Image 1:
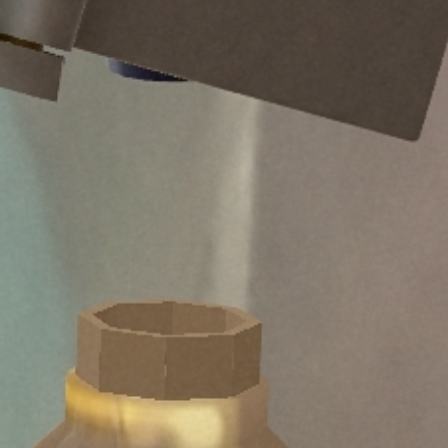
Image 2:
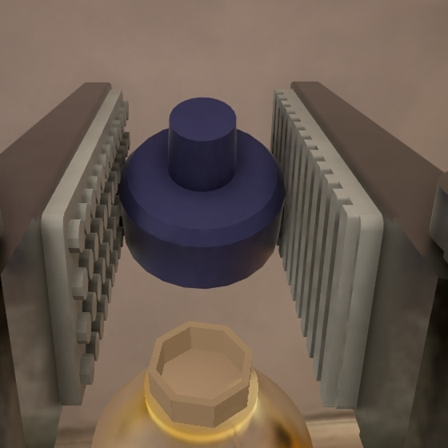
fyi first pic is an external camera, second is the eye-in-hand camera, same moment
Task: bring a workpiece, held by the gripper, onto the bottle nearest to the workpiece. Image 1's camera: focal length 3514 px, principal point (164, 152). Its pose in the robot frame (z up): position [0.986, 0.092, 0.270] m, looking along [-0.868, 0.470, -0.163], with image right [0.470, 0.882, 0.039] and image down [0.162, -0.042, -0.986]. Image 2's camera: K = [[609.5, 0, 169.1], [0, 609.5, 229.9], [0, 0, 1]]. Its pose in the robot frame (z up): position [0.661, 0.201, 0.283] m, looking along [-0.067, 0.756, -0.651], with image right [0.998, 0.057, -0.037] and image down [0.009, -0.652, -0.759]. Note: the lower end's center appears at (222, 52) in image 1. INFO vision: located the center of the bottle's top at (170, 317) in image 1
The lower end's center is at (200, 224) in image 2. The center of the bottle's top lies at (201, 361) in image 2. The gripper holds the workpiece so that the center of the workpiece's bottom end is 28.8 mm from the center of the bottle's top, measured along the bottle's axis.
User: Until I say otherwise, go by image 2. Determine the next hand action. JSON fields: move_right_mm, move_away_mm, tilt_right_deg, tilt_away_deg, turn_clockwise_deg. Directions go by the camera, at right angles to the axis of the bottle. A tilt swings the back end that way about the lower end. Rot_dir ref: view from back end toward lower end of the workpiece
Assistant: {"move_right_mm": 0.0, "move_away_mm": -5.1, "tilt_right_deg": -1, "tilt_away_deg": 10, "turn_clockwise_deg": 0}
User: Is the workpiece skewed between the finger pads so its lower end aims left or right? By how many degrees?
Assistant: right, 0.3°
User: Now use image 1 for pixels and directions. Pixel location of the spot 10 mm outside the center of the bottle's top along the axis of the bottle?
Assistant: (173, 227)
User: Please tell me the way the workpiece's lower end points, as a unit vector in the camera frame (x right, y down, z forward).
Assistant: [0.10, 0.96, 0.26]
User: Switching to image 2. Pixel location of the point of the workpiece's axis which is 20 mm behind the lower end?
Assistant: (202, 129)
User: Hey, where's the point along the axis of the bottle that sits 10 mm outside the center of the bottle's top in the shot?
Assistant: (201, 325)
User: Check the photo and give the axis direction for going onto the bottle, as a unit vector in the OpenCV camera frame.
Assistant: [0.04, 0.76, 0.65]
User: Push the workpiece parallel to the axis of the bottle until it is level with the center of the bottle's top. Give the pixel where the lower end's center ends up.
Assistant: (201, 339)
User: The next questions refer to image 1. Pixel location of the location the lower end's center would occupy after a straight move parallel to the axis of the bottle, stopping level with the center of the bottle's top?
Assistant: (211, 314)
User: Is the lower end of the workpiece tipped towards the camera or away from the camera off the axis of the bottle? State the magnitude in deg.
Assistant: away, 5.7°
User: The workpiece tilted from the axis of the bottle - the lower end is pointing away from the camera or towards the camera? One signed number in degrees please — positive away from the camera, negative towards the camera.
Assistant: +5.7
